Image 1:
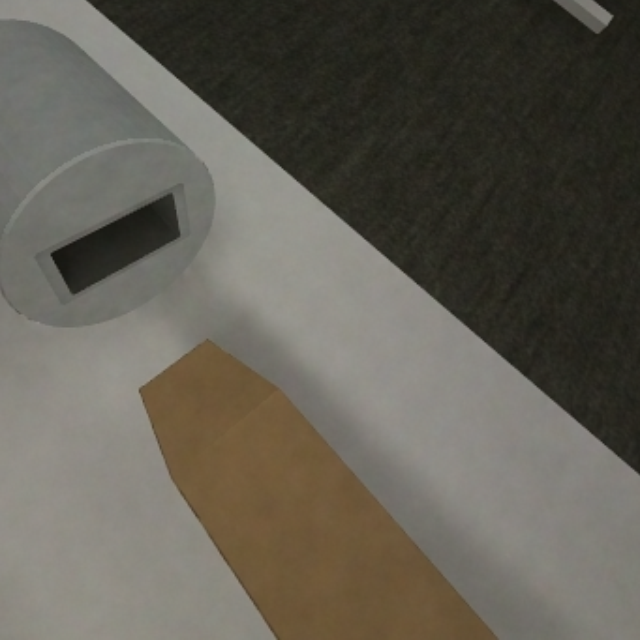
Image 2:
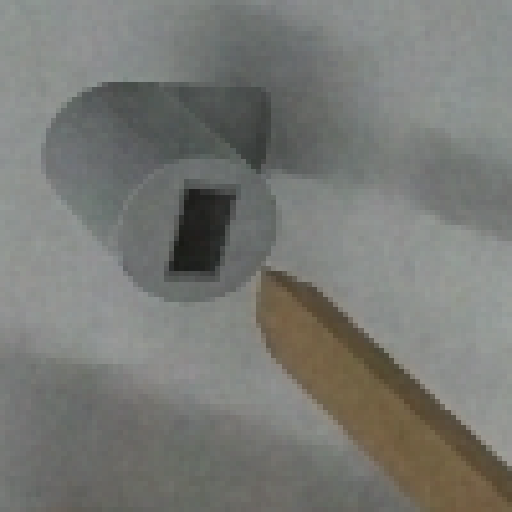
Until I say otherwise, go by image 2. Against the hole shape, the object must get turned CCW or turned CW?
CW
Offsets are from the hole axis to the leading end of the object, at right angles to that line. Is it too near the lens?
No
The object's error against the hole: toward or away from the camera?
Away
